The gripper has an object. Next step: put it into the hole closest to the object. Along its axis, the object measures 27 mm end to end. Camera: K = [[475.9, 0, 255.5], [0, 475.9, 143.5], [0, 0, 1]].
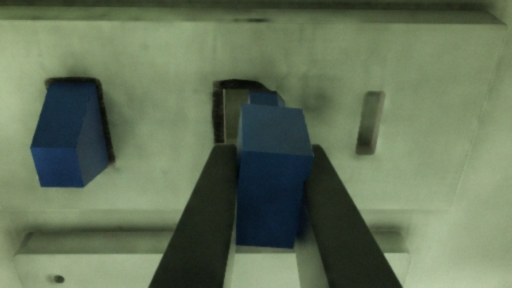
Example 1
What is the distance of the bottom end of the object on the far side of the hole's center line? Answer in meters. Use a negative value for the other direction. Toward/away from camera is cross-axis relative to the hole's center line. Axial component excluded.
-0.0025
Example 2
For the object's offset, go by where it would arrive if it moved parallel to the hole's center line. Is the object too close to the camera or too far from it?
Too close
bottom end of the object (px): (262, 123)
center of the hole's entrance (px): (245, 125)
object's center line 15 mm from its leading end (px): (266, 163)
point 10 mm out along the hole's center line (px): (245, 149)
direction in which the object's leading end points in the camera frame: [-0.03, -0.55, 0.84]
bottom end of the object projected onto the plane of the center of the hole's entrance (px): (262, 115)
